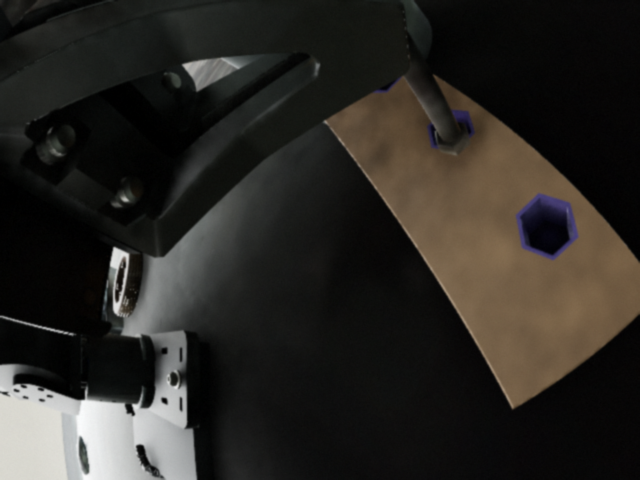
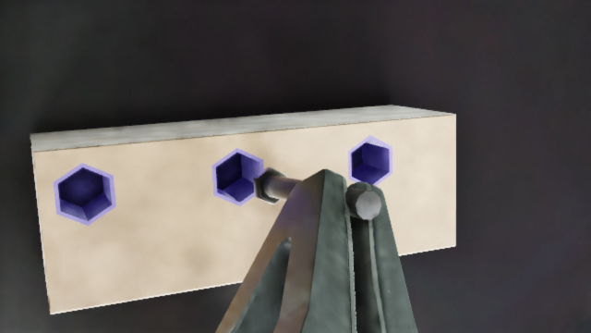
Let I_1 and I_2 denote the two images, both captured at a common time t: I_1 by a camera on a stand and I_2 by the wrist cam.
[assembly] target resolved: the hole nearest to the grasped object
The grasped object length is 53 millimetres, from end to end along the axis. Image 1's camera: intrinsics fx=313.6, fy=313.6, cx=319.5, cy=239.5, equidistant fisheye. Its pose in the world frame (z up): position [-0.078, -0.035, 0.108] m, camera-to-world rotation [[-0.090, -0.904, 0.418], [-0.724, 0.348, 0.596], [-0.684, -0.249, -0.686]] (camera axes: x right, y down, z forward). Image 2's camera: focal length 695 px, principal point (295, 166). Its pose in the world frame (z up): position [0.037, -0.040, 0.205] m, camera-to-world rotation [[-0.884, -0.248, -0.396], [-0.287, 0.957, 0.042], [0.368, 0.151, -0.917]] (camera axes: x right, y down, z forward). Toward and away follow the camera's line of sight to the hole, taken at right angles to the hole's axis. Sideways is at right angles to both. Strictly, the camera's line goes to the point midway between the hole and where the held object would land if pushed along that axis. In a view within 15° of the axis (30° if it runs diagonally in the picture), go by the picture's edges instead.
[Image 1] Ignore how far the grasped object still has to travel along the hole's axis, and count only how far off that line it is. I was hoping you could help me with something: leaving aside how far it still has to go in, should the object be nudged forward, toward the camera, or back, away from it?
back
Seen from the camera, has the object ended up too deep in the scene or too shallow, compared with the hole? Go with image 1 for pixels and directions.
Too shallow
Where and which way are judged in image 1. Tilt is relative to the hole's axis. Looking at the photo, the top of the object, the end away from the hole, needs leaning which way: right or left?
left
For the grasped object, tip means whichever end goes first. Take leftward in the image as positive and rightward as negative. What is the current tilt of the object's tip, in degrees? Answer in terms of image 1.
6°
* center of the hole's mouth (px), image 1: (450, 129)
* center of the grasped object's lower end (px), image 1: (454, 142)
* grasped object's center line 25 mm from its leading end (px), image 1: (418, 75)
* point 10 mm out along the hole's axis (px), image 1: (434, 109)
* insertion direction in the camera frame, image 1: [0.68, 0.25, 0.69]
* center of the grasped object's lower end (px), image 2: (267, 185)
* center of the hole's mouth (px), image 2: (238, 177)
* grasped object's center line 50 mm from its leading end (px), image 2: (361, 203)
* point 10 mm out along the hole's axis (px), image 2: (250, 184)
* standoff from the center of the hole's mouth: 3 mm
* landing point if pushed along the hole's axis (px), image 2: (263, 183)
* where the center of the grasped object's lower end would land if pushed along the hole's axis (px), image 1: (459, 147)
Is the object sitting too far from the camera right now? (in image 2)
Yes
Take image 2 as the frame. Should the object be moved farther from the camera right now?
No
